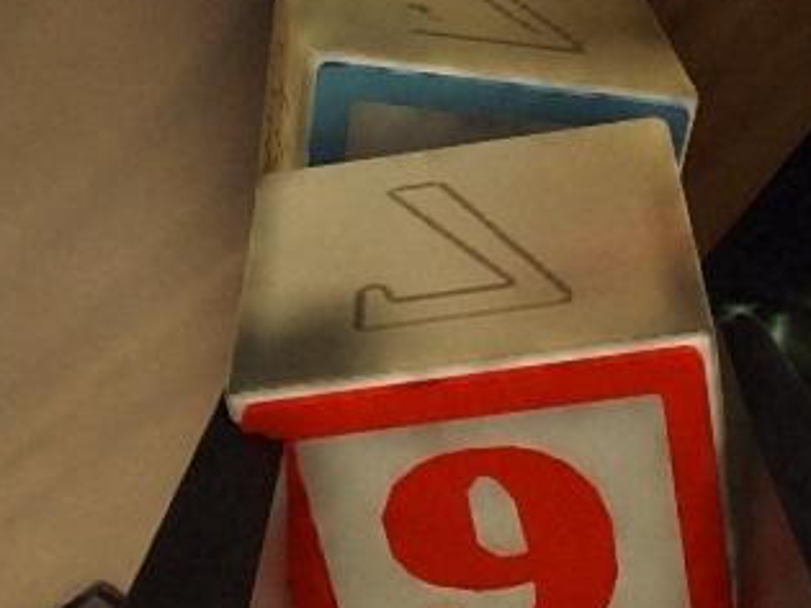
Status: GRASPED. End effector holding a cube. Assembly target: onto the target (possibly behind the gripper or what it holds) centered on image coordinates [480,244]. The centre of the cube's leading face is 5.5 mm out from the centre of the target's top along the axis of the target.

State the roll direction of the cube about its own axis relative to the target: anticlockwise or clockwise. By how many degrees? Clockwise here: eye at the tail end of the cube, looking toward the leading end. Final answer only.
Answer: anticlockwise, 19°
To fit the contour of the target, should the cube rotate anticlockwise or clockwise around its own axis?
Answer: clockwise
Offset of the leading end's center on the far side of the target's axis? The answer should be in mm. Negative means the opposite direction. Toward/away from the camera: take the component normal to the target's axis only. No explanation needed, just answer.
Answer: 2.5
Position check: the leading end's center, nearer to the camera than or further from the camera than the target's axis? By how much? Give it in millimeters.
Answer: further, 2.5 mm
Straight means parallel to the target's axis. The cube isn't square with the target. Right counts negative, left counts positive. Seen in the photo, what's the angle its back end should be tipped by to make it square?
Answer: -5°
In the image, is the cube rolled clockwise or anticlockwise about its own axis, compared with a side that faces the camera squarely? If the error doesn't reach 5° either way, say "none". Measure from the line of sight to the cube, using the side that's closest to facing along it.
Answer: anticlockwise
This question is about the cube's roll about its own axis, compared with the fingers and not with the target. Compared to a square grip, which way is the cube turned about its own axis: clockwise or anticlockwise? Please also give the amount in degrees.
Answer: anticlockwise, 10°
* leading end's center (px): (491, 310)
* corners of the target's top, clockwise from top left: (319, 64), (703, 104), (622, 402), (274, 374)
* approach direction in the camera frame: [-0.07, -0.57, 0.82]
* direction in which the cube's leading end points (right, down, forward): [0.02, -0.57, 0.82]
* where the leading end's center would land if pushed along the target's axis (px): (483, 271)
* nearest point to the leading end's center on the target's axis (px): (488, 283)
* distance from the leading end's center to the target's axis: 2.5 mm
